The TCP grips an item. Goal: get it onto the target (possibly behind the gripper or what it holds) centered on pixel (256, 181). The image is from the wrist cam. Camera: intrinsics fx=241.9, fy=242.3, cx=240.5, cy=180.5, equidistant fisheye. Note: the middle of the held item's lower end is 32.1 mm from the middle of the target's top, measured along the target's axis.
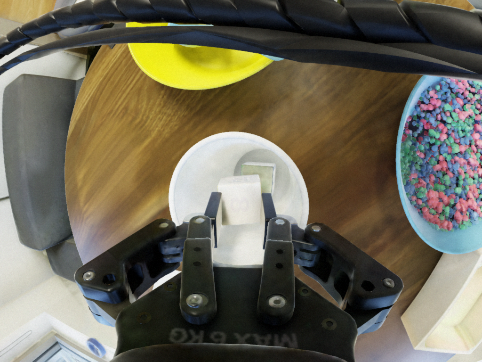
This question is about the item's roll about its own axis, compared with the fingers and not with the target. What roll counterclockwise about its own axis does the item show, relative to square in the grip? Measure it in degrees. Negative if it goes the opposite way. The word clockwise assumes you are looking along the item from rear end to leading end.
6
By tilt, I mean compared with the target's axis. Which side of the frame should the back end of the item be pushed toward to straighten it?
Left
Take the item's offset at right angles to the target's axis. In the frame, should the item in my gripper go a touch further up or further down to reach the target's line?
up
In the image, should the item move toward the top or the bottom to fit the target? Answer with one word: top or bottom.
top
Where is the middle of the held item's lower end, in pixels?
(241, 193)
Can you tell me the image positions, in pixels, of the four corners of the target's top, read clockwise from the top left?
(240, 164), (273, 166), (271, 199), (239, 196)
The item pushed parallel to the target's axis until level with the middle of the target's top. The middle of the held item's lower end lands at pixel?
(249, 185)
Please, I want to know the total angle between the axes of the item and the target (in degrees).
12
